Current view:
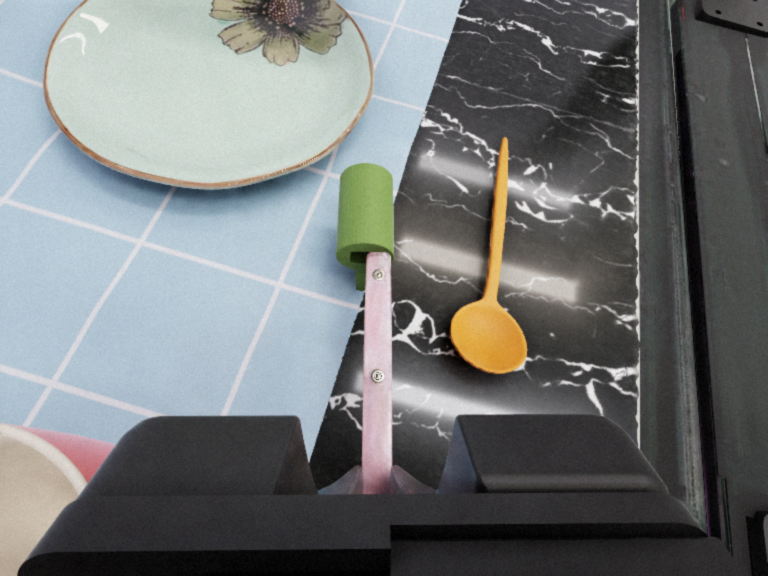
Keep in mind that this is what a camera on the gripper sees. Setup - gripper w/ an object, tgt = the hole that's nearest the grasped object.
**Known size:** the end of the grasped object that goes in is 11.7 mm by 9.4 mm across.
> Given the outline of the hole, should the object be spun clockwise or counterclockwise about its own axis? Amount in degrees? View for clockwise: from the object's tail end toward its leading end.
3 degrees clockwise

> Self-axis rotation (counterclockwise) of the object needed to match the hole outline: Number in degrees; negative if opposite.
-3

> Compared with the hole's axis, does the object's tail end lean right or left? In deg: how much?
0 degrees

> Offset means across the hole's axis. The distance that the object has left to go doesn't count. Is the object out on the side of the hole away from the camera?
No

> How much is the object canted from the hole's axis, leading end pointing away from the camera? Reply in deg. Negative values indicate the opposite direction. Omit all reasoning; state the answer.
0

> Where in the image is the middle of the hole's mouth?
[365, 257]

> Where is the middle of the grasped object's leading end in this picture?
[378, 255]

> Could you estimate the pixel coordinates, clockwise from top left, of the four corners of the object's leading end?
[367, 250], [390, 251], [389, 260], [366, 259]

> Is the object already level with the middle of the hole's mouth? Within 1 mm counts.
Yes

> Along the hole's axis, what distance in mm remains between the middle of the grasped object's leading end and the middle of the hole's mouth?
0.6 mm

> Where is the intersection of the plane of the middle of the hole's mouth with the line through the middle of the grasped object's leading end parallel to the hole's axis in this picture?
[378, 254]

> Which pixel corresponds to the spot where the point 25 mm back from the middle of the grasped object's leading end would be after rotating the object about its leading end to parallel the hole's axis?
[378, 304]

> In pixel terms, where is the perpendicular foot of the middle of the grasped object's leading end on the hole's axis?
[365, 258]
